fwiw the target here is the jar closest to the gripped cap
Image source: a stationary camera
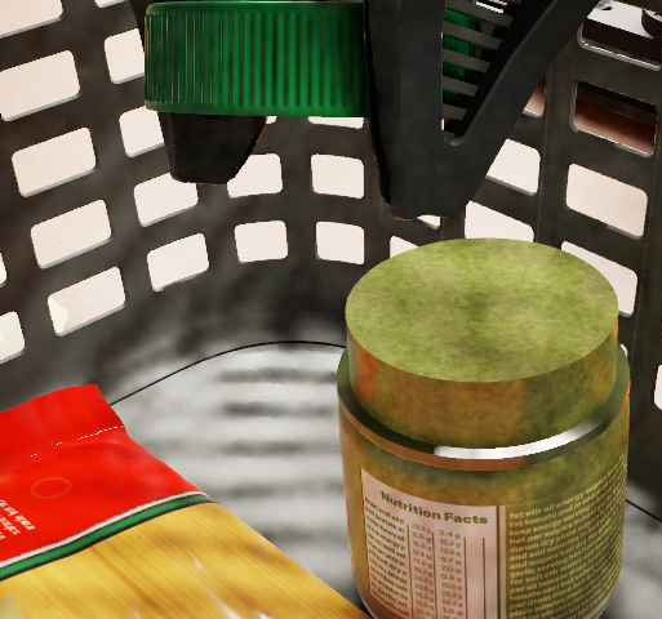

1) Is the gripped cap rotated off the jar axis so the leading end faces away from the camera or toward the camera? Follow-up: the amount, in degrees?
Toward, 22°
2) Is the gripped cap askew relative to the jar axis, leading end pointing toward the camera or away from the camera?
Toward
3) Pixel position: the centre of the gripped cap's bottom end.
[314, 110]
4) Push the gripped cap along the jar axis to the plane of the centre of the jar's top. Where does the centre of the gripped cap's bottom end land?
[331, 308]
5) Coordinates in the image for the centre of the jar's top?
[480, 303]
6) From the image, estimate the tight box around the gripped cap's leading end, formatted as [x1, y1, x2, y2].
[145, 104, 480, 117]
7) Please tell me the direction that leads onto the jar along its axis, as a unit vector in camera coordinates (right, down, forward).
[0.04, 0.85, 0.53]
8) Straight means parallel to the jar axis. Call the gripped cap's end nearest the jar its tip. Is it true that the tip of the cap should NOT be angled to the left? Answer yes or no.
yes
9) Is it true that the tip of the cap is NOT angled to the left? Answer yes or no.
no
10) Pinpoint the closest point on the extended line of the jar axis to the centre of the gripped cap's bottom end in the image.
[478, 104]
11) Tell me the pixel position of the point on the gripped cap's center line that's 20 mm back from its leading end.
[314, 8]
